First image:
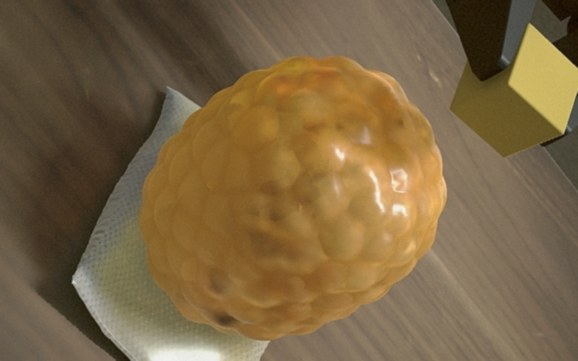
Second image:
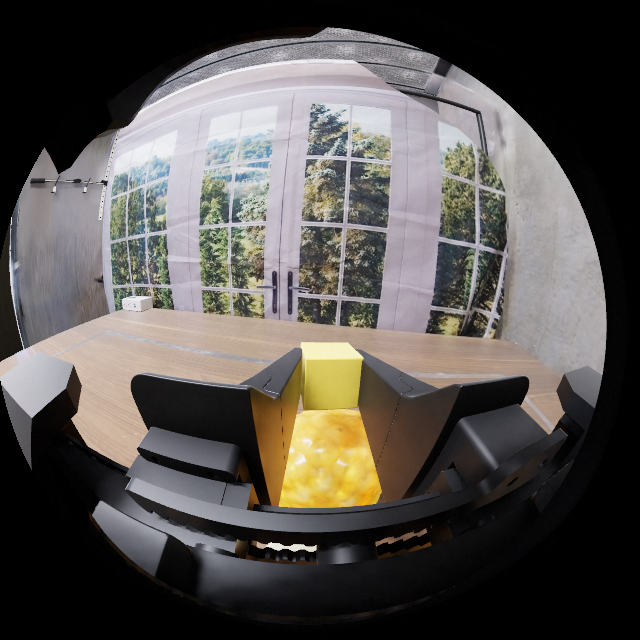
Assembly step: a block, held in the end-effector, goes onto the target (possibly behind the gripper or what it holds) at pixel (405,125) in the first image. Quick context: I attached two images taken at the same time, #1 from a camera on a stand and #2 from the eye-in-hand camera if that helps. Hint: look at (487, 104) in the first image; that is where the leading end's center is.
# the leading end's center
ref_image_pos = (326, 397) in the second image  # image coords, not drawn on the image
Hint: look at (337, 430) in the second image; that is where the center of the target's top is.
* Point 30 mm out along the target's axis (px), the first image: (476, 85)
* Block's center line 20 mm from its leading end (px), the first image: (535, 82)
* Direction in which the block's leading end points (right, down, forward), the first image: [-0.62, 0.27, 0.74]
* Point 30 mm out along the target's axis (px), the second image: (343, 387)
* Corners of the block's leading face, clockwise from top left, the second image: (299, 386), (344, 385), (358, 408), (303, 411)
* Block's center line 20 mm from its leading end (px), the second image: (329, 358)
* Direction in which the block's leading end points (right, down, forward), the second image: [-0.05, 0.99, 0.16]
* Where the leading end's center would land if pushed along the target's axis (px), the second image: (323, 433)
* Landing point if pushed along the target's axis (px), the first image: (424, 137)
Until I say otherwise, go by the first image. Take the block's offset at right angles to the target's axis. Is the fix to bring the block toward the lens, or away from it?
Toward the lens, 5.9 mm.
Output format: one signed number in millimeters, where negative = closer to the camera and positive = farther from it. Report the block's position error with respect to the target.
5.9
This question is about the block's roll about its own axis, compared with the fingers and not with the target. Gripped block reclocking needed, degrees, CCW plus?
-6°
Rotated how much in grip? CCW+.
+6°
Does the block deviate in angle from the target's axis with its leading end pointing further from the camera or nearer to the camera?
Further
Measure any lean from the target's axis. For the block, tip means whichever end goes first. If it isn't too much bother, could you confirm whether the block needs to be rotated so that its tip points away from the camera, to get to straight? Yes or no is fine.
No
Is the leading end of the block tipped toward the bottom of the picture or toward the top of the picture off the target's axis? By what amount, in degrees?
Up, 3°
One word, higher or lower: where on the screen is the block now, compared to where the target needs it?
lower
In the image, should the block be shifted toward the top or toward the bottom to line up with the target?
Toward the top
